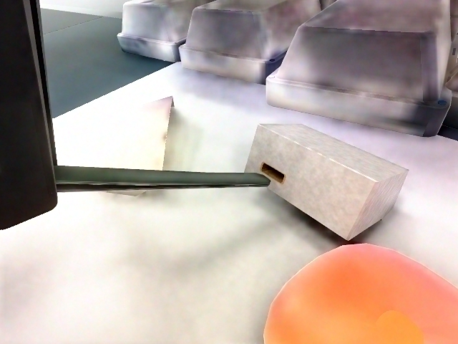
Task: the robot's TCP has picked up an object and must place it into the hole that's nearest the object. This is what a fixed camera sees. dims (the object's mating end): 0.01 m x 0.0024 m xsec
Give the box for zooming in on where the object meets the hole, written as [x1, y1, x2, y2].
[190, 120, 310, 240]
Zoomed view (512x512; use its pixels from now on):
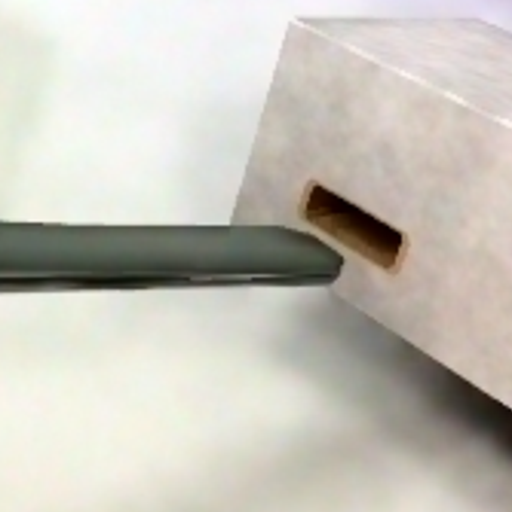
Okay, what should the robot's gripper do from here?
Swing the object's rear end 10° down in the image and 12° towards the camera, pivoting on its leading end. Turn it 4° clockwise, as seen from its rear end. Shift the object 0.23 cm up in the image and 0.15 cm towards the camera. Then guide it straight in.
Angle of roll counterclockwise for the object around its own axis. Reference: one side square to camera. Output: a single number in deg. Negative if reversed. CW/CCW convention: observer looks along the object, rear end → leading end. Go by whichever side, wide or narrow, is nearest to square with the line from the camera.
-25
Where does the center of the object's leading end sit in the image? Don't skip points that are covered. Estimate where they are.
(325, 255)
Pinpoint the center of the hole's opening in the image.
(351, 225)
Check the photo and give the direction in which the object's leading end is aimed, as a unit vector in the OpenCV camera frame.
[0.86, 0.02, 0.51]
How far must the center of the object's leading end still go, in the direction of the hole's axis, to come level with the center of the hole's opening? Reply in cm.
0.30 cm
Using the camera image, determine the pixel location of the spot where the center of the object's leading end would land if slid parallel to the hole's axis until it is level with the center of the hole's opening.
(344, 251)
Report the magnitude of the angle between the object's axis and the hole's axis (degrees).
15
